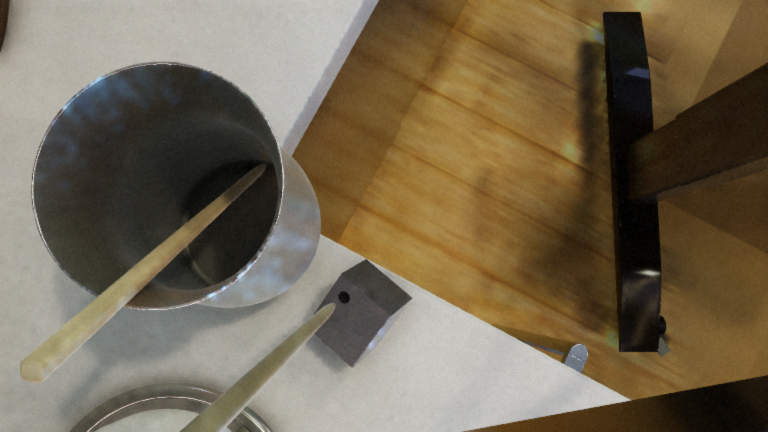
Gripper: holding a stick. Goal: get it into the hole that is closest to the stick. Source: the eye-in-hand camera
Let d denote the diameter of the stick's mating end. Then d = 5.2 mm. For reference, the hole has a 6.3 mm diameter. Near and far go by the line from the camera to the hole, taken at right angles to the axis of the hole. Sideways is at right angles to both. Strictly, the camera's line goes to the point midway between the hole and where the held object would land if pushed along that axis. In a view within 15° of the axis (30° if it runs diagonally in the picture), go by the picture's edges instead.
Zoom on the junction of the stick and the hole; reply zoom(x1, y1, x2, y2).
zoom(280, 270, 380, 370)
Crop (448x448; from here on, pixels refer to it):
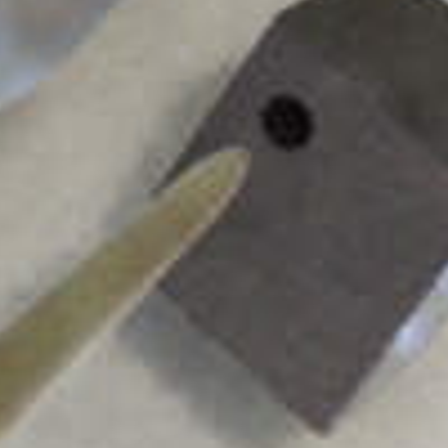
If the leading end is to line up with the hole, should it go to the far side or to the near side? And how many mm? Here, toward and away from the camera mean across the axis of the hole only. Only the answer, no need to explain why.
Far side, 0.4 mm
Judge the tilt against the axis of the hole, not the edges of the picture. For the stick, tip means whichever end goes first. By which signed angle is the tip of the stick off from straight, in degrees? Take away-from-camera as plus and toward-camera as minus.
+20.4°
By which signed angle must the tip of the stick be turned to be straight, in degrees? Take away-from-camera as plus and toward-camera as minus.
-20.4°
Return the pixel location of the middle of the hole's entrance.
[287, 123]
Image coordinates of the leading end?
[237, 157]
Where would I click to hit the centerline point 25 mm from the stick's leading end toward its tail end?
[194, 200]
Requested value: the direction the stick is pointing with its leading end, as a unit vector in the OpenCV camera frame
[0.09, -0.03, 1.00]
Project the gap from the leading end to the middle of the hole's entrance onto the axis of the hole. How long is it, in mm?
12.4 mm
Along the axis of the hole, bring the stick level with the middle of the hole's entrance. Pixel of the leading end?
[290, 123]
